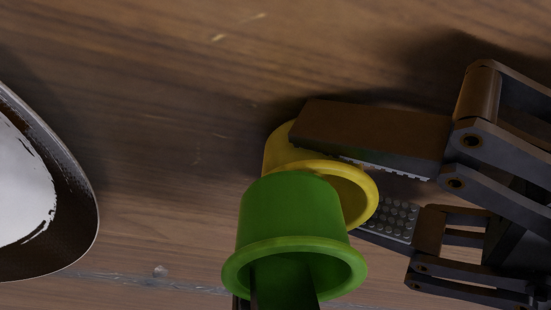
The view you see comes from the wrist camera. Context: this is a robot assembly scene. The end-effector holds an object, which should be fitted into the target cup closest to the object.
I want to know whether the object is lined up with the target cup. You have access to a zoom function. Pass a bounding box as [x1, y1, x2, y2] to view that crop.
[140, 30, 420, 310]
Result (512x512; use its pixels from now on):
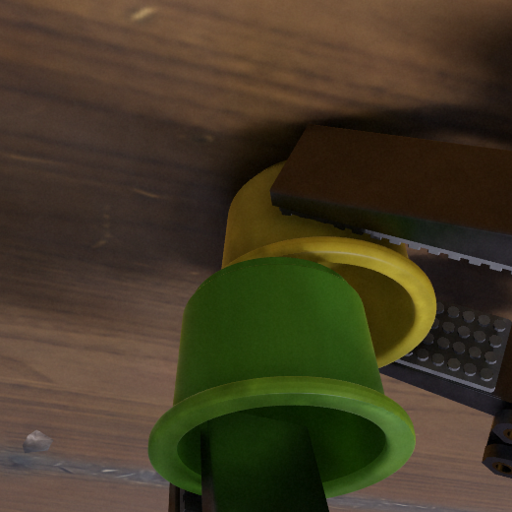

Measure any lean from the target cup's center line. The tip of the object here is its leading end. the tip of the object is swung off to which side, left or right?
left

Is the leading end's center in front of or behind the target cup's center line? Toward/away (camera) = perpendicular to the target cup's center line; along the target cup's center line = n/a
In front

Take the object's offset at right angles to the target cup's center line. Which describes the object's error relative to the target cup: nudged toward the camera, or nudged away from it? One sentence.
It's nudged toward the camera.

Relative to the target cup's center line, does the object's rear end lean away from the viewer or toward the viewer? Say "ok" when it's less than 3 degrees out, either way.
ok

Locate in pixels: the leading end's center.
(272, 307)

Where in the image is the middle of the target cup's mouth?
(317, 323)

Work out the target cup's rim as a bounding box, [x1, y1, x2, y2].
[221, 264, 414, 372]

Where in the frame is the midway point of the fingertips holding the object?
(238, 467)

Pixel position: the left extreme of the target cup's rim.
(220, 327)

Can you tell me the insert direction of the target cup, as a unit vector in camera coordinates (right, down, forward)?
[0.00, -0.75, 0.66]

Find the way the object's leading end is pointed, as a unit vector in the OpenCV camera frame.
[-0.03, -0.75, 0.66]

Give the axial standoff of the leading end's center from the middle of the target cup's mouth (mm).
1.8

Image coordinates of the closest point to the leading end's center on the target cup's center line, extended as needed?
(317, 330)

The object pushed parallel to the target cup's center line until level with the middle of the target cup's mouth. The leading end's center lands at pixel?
(272, 300)
